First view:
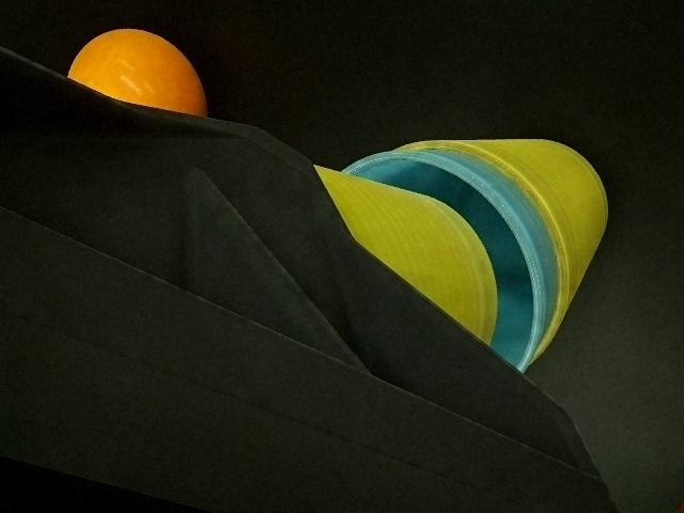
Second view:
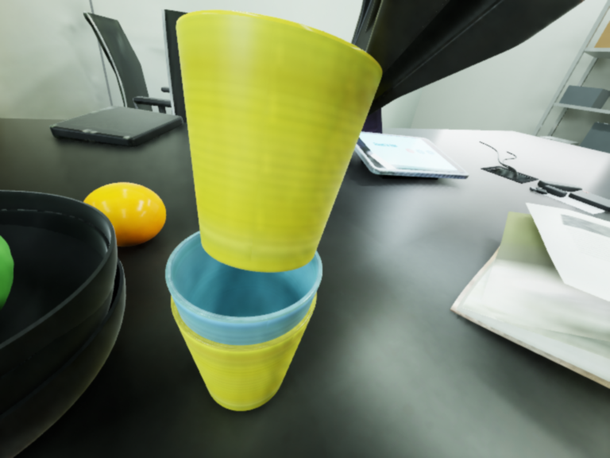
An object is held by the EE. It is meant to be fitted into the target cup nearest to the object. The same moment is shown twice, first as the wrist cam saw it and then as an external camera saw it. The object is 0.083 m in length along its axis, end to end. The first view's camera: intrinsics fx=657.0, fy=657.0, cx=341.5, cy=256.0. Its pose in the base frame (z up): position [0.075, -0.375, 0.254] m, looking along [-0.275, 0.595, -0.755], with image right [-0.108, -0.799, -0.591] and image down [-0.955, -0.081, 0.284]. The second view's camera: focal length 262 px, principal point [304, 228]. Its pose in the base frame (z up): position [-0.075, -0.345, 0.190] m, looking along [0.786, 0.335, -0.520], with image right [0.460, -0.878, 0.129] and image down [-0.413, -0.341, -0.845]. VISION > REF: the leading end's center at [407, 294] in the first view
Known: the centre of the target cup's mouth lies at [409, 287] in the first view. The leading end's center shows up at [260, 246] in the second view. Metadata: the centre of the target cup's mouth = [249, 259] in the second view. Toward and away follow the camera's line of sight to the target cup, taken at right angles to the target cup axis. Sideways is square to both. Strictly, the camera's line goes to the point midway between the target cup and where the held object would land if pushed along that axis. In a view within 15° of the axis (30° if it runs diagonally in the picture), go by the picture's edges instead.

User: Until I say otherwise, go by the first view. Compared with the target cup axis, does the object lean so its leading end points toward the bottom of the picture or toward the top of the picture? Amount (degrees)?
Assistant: down, 12°

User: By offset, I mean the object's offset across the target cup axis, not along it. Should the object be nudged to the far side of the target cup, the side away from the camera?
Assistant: Yes

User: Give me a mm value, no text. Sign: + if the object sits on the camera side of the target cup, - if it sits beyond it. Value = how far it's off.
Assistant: 5.3
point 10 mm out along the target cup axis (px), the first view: [390, 298]
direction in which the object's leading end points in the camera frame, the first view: [0.64, -0.07, 0.76]
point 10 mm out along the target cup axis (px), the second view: [249, 243]
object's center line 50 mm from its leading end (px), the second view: [273, 143]
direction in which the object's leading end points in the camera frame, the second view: [-0.18, 0.93, 0.32]
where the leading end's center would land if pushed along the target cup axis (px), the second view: [259, 261]
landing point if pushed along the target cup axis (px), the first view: [424, 283]

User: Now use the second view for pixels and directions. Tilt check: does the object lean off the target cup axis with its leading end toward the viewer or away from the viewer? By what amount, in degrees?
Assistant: toward, 12°

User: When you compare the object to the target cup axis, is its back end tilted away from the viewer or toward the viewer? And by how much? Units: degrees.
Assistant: away, 12°
